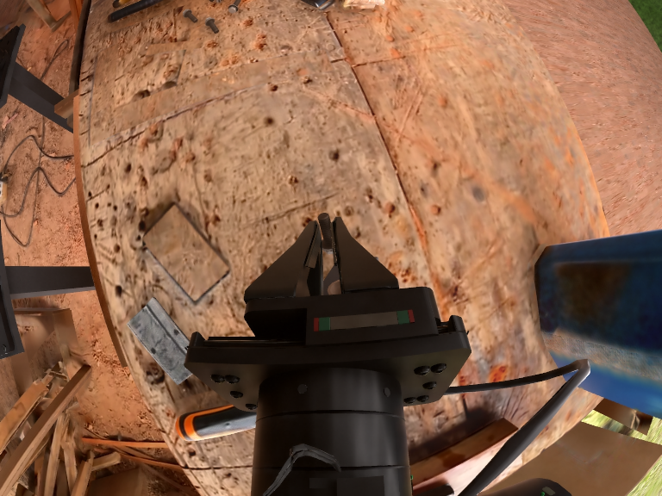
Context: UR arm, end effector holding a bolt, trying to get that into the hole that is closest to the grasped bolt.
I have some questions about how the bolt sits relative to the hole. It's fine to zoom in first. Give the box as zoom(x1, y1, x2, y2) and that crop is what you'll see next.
zoom(280, 200, 400, 320)
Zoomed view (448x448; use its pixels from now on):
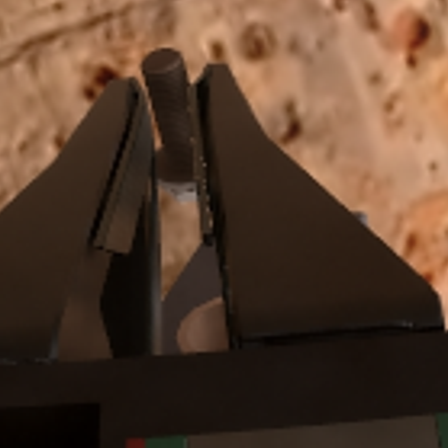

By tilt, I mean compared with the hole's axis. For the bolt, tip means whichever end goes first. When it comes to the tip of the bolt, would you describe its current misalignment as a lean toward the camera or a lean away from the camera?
Away

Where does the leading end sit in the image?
(194, 186)

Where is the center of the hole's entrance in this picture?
(230, 328)

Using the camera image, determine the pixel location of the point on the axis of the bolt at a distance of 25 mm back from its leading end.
(162, 65)

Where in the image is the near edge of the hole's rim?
(237, 355)

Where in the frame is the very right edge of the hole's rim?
(274, 316)

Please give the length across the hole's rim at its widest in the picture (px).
89 px

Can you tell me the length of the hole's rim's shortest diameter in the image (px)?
54 px

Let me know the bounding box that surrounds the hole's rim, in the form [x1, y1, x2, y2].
[187, 300, 274, 357]

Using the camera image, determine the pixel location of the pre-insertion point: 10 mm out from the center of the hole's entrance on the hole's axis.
(219, 285)

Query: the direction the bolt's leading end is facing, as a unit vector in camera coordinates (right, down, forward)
[0.20, 0.76, 0.61]

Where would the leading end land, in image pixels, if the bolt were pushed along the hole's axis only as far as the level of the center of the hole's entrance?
(229, 326)
